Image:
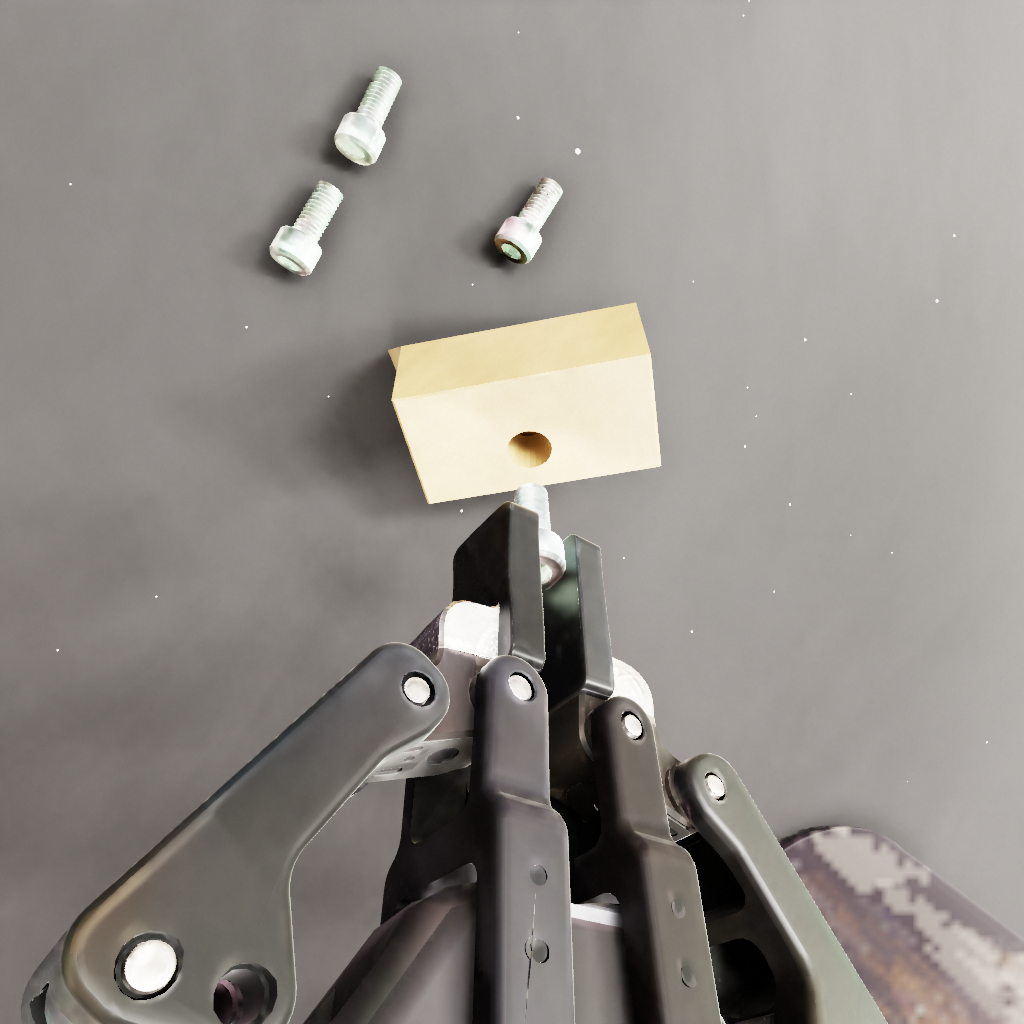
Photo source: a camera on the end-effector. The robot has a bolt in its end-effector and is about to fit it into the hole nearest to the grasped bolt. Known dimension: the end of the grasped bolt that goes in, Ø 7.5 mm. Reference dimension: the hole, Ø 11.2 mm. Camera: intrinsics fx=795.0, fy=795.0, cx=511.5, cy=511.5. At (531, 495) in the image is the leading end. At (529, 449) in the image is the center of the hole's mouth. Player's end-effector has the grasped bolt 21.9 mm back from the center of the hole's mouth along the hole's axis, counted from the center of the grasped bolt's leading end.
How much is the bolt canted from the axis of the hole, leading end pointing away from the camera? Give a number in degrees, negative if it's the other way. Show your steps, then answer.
If it were straight, the bolt would be seen about 40° from end-on
It's seen about 42° from end-on
Its back end leans 42 - 40 = 2° away from the camera, so its leading end points toward the camera
=> -2
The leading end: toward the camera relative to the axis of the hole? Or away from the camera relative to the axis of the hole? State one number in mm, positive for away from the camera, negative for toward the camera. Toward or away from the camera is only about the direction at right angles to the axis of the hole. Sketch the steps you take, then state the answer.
Leading end at (531, 495), hole at (529, 449)
Gap along the axis ≈ 21.9 mm
Pushed straight in, it lands at (528, 438)
Its miss has a component of 11.4 px toward the camera
Scale that way ≈ 3.27 px/mm
Offset = 11.4 / 3.27 = 3.5 mm
=> -3.5
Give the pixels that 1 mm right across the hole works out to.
4.0
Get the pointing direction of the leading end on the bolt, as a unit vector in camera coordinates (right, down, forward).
[-0.03, -0.68, 0.74]
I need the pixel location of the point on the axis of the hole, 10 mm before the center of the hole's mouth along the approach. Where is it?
(530, 474)
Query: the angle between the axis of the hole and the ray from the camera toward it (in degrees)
37 degrees
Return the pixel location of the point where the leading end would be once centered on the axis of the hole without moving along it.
(532, 507)
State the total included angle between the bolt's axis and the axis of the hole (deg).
2 degrees
